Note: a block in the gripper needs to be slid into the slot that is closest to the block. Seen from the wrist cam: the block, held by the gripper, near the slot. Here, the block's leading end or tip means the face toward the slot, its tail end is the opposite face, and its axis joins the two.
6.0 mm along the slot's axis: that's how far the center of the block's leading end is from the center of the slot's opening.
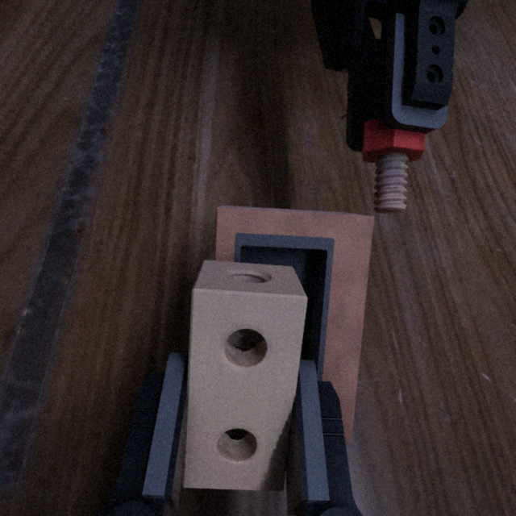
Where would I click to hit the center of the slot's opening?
(278, 332)
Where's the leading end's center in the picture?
(241, 347)
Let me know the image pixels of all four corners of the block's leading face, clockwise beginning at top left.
(203, 259), (293, 266), (275, 425), (194, 421)
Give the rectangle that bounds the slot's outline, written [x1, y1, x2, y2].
[232, 245, 327, 413]
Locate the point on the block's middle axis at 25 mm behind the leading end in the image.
(241, 389)
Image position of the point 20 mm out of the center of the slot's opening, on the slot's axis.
(284, 354)
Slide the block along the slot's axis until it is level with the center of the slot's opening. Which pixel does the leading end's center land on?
(241, 341)
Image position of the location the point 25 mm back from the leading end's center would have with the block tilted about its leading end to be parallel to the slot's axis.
(241, 381)
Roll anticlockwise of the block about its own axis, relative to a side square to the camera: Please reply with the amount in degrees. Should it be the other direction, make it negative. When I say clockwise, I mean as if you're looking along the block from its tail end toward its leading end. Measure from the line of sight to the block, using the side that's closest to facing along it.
-4.4
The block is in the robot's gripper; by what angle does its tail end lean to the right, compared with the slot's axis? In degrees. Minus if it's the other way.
-0.7
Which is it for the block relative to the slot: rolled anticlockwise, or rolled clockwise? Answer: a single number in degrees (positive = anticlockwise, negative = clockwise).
-1.5
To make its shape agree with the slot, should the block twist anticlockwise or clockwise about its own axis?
anticlockwise
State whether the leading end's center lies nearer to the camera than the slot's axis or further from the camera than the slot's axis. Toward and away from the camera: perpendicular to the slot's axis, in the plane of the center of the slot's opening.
further
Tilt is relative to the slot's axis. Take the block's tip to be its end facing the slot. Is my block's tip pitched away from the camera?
No.
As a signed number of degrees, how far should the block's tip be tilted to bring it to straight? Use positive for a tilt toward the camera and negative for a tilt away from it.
-5.4°
